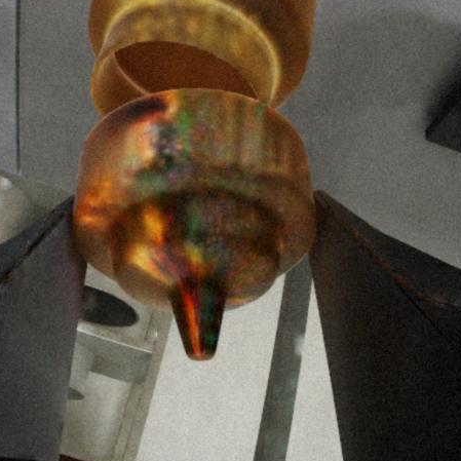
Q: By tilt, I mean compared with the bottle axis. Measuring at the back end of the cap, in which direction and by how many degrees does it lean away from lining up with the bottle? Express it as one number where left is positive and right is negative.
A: -12°

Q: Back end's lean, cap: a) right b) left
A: a

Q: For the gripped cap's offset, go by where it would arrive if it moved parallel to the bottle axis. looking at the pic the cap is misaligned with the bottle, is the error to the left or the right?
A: to the right

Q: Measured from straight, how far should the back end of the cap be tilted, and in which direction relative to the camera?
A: 6°, away from the camera

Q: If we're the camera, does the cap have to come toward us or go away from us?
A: away from us
